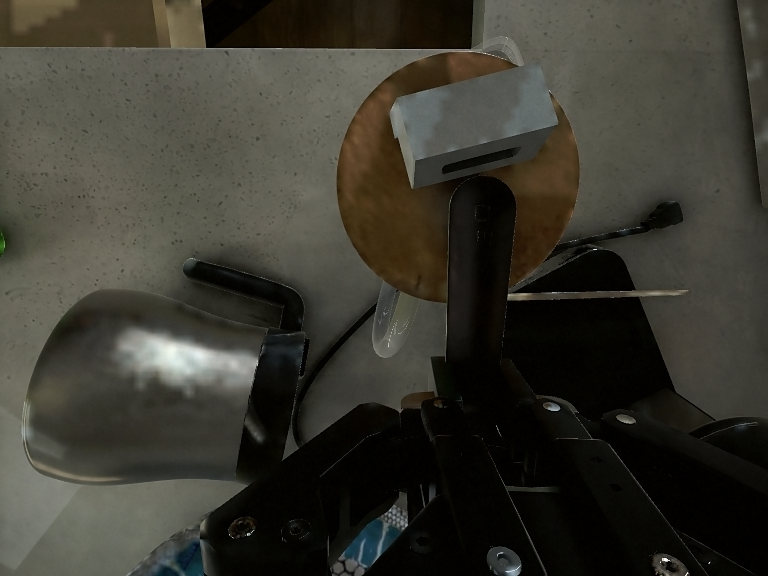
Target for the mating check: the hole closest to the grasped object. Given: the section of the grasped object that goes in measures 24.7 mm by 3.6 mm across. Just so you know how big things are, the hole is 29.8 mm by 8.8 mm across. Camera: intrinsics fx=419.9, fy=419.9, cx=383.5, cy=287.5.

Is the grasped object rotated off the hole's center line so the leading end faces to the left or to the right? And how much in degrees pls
20 deg right
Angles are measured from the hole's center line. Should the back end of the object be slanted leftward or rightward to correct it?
It should be slanted rightward.
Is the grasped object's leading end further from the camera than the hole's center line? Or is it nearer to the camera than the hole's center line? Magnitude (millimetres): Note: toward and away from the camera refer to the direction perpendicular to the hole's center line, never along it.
1.5 mm nearer
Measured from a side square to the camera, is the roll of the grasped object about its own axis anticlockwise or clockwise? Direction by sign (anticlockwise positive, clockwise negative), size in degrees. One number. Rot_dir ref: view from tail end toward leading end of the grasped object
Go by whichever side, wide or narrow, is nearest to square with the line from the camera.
-12
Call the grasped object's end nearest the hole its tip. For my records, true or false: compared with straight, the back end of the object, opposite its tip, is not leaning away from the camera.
False
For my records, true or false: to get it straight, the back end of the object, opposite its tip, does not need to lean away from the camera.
True
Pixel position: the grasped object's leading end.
(484, 176)
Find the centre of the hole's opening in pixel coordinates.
(480, 160)
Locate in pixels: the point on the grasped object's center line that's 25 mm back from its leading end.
(480, 244)
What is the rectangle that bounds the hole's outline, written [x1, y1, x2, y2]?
[440, 145, 522, 174]
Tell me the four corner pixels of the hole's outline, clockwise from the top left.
(442, 165), (522, 145), (516, 155), (440, 174)
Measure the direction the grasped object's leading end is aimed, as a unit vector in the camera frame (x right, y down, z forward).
[0.06, -1.00, -0.05]
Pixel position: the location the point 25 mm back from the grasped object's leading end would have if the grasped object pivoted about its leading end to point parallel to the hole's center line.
(503, 240)
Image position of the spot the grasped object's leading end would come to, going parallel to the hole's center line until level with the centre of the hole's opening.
(479, 159)
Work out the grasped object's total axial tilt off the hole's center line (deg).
20
